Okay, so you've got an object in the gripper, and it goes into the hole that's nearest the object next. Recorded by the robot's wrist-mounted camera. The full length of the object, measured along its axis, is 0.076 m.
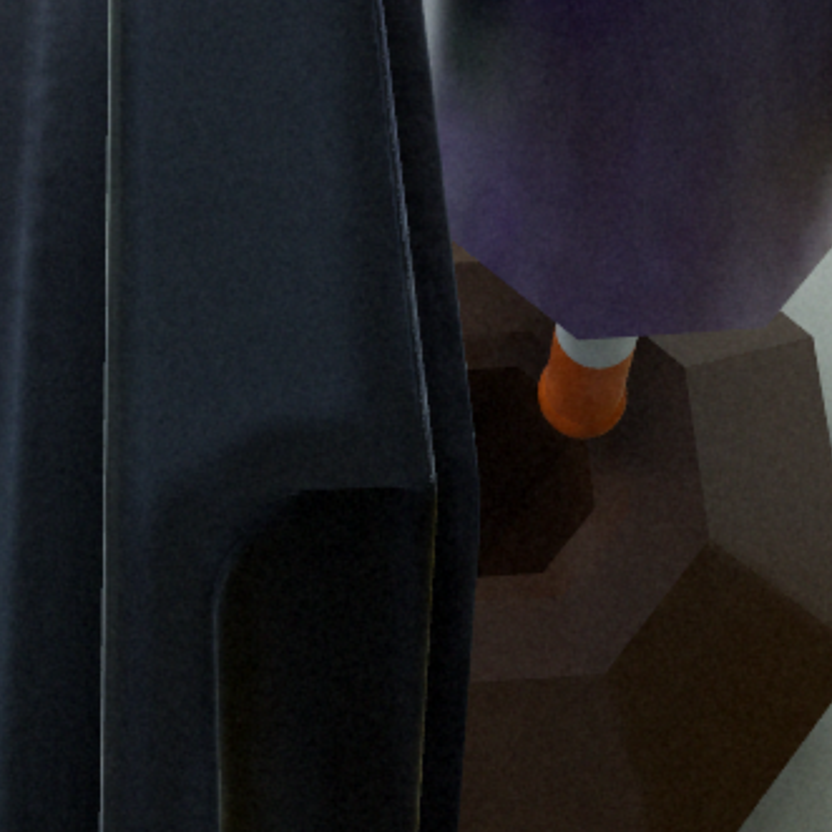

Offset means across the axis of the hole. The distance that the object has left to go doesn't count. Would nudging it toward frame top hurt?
Yes

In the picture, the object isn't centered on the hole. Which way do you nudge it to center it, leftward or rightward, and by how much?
Leftward, 5 mm

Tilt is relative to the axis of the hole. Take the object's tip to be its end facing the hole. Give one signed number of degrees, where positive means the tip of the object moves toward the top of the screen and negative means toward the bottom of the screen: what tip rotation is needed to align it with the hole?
3.5

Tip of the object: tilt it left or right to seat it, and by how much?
Left by 6.0°

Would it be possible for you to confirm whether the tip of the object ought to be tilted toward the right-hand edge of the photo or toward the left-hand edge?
It ought to be tilted toward the left-hand edge.
